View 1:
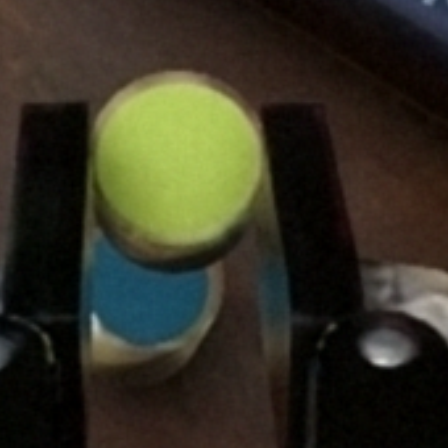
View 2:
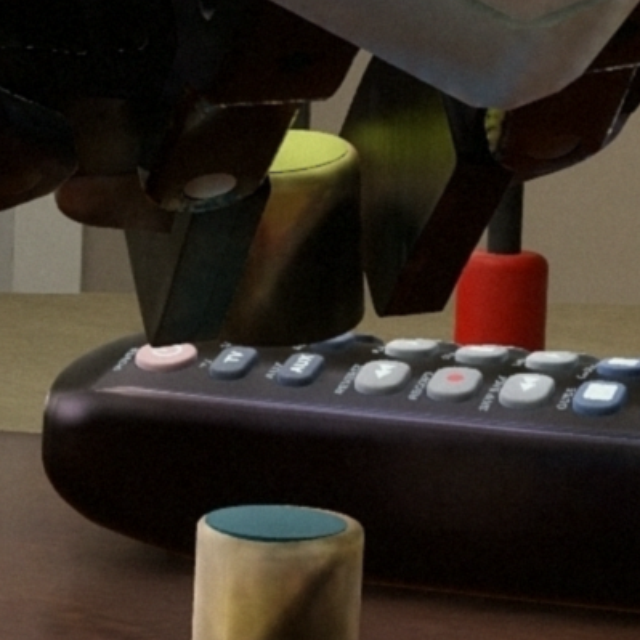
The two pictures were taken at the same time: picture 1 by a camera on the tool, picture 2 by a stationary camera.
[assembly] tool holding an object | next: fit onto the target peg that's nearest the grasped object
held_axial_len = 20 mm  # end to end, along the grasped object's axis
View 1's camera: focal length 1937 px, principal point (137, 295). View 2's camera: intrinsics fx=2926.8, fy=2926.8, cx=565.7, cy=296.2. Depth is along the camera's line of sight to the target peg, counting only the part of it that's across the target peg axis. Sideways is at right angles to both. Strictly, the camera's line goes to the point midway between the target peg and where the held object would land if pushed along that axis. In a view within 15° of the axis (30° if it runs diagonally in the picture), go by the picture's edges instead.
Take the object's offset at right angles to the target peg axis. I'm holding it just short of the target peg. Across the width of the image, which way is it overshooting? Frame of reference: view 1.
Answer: To the left.
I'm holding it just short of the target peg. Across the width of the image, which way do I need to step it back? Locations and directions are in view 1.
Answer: To the right.
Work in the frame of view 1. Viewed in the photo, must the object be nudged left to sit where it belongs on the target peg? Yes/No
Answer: No
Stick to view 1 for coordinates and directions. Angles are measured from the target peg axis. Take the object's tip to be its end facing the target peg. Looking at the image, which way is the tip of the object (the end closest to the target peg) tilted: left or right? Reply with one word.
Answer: right
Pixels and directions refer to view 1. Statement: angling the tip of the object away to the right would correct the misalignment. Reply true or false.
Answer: false
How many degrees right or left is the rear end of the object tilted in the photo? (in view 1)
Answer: 3° left.
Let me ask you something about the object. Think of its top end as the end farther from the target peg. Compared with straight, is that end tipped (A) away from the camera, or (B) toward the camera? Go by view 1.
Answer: B
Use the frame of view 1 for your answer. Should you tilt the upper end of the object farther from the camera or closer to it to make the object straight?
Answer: farther
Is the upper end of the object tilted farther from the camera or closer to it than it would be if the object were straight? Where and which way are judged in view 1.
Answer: closer
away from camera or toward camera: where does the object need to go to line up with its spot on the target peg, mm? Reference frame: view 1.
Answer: toward camera, 2.0 mm
